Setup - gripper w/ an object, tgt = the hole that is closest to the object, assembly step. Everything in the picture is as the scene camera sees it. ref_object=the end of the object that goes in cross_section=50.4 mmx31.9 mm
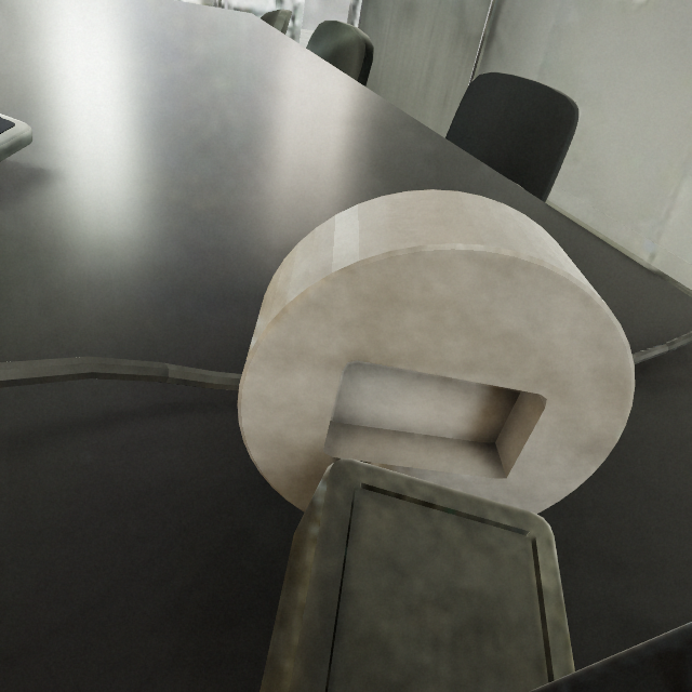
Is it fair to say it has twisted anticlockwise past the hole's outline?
No
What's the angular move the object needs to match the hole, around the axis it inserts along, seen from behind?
6 degrees counterclockwise
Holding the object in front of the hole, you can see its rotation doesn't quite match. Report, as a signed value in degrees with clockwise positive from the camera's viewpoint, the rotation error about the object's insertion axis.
+6 degrees
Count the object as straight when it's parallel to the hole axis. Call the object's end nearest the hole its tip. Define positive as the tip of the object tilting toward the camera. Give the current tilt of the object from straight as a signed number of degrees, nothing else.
8
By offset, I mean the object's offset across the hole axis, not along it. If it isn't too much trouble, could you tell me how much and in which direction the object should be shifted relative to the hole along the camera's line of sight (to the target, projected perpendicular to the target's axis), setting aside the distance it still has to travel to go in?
6 mm toward the camera
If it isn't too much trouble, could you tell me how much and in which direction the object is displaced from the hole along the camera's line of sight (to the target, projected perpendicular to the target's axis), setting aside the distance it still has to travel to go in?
6 mm away from the camera
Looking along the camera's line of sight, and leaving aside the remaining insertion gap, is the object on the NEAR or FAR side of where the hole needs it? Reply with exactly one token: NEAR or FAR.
FAR
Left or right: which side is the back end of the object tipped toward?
Left
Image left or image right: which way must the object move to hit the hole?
Image right
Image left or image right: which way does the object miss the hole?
Image left
